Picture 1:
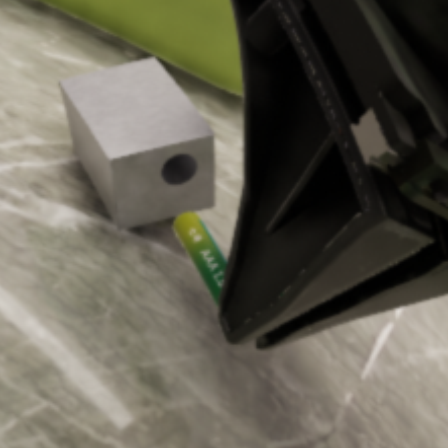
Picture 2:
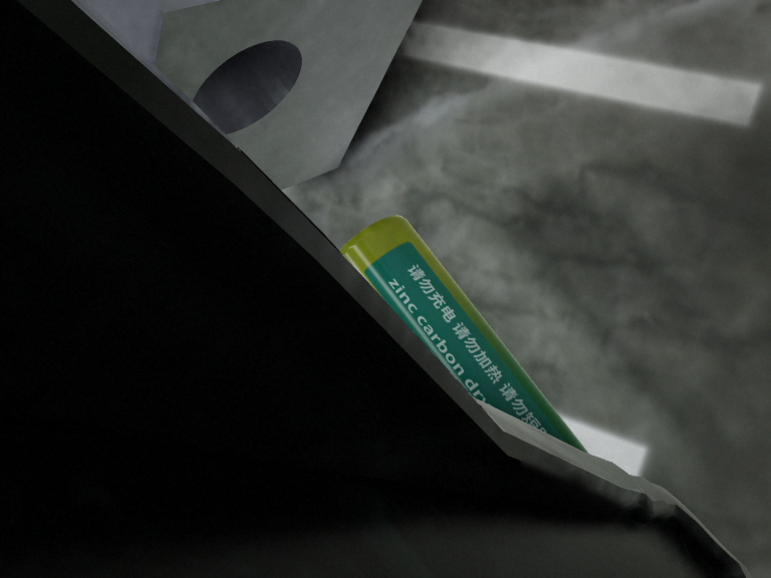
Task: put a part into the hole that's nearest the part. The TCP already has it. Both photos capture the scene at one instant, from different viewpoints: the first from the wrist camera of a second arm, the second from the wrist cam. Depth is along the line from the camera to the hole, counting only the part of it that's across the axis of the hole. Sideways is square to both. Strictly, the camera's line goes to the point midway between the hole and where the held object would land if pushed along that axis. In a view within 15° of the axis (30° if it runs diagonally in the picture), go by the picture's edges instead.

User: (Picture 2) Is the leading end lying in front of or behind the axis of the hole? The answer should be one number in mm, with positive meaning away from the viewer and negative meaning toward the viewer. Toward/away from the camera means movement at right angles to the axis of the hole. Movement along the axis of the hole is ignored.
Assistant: 8.0

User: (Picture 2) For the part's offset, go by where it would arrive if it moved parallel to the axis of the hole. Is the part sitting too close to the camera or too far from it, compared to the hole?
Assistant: Too far

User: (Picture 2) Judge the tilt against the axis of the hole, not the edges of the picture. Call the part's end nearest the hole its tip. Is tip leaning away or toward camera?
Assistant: away

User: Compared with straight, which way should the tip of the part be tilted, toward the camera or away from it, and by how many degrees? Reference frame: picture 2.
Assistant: Toward the camera, 2°
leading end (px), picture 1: (186, 222)
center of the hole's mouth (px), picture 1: (179, 169)
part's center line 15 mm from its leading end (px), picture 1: (206, 256)
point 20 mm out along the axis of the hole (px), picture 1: (205, 211)
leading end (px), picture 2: (365, 243)
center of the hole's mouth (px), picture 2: (247, 90)
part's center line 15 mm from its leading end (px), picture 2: (448, 353)
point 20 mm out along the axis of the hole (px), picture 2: (357, 238)
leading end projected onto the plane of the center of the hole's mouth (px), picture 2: (271, 117)
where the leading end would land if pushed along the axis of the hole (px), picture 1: (163, 184)
